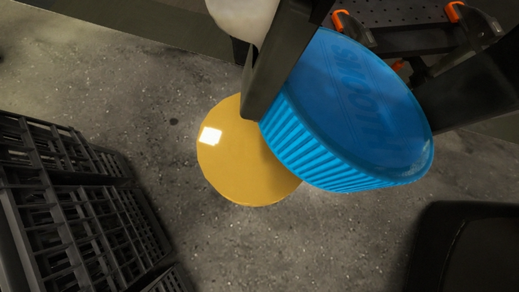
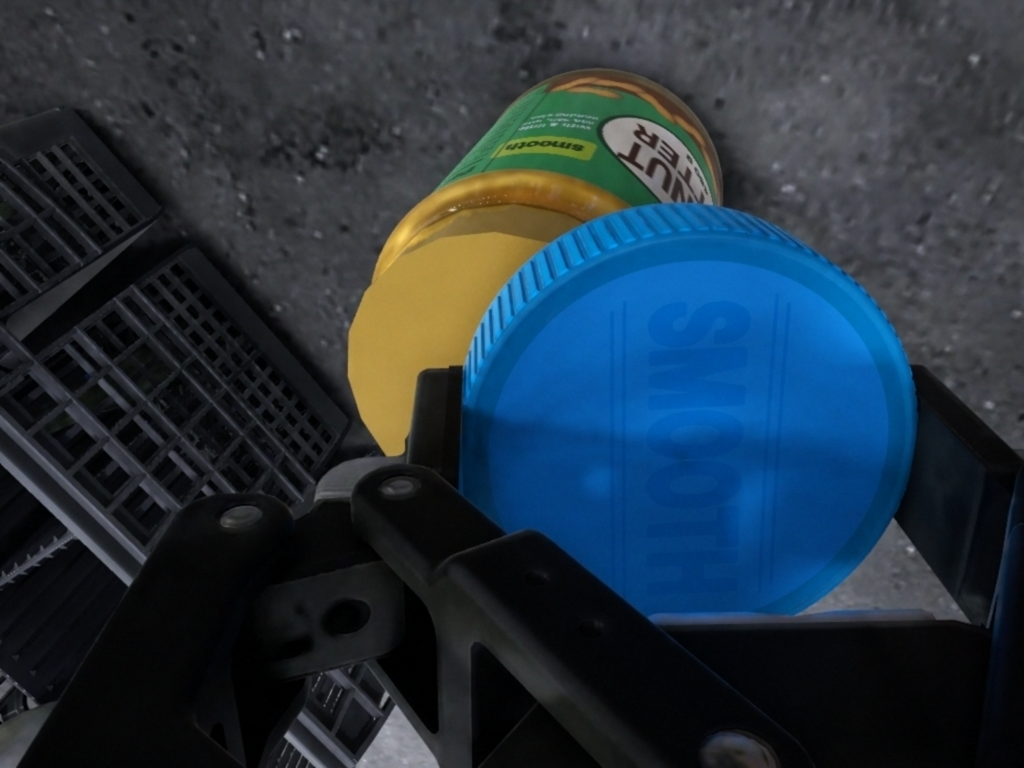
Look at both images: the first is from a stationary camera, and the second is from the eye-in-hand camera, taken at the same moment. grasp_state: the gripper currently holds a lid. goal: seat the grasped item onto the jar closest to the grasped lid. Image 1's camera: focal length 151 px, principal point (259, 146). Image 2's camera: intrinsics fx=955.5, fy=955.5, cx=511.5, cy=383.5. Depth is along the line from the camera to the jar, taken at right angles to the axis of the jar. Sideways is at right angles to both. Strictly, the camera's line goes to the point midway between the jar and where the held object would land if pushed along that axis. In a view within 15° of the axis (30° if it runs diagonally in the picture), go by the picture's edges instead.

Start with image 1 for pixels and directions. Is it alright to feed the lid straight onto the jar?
No. Tilt the lid's rear end 8° left and 17° towards the camera, pivoting on its leading end. Shift the lid 23.4 mm left and 24.6 mm towards the camera. Then slide it straight on.
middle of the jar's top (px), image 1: (256, 141)
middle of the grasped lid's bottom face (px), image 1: (323, 118)
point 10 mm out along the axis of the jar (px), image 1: (256, 136)
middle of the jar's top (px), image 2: (503, 389)
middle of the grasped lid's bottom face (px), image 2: (664, 407)
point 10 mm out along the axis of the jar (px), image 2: (490, 416)
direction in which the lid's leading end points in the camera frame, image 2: [-0.03, -0.36, 0.93]
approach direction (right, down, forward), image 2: [0.24, -0.50, 0.83]
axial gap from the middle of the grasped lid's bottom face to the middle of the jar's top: 14.1 mm
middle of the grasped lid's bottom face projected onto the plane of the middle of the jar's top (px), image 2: (672, 367)
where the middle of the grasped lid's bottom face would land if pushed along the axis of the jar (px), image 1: (312, 128)
